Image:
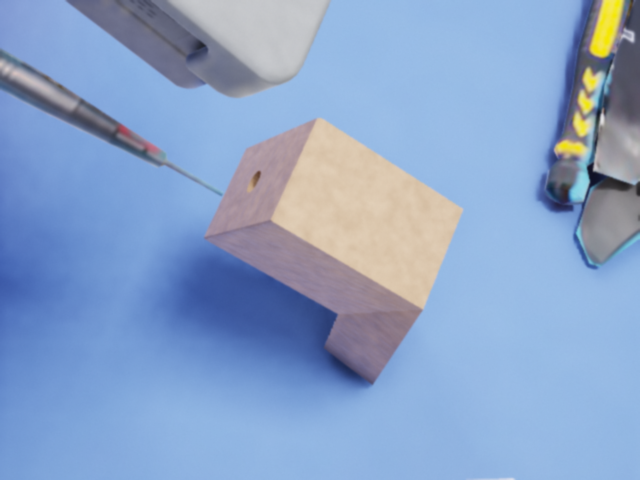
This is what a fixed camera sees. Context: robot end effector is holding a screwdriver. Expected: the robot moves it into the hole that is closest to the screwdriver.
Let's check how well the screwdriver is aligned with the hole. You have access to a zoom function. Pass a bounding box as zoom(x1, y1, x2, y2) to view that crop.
zoom(150, 130, 290, 270)
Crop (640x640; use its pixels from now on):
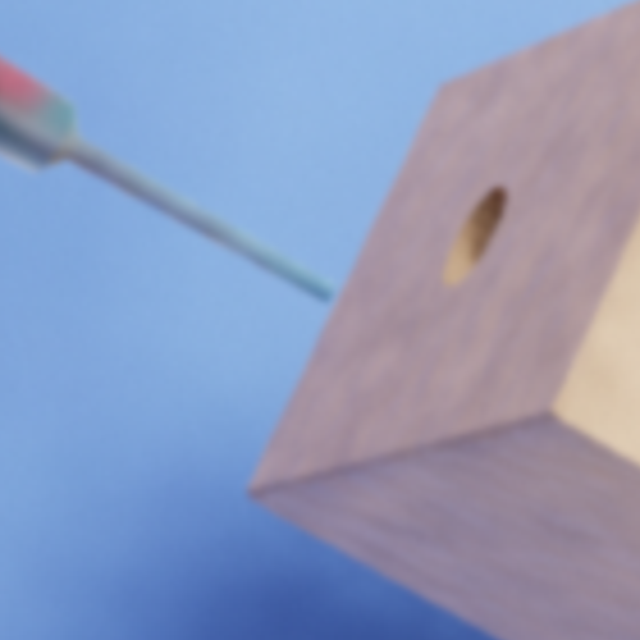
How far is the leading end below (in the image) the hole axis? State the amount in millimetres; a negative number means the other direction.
7.5
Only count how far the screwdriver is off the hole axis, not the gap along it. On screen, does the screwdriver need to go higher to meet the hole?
Yes
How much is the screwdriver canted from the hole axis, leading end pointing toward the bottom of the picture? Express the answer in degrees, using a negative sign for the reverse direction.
-0.8
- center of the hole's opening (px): [475, 236]
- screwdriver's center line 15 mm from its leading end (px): [117, 173]
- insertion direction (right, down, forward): [0.80, 0.47, 0.36]
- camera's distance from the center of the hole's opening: 29.0 cm
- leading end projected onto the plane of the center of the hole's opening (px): [408, 339]
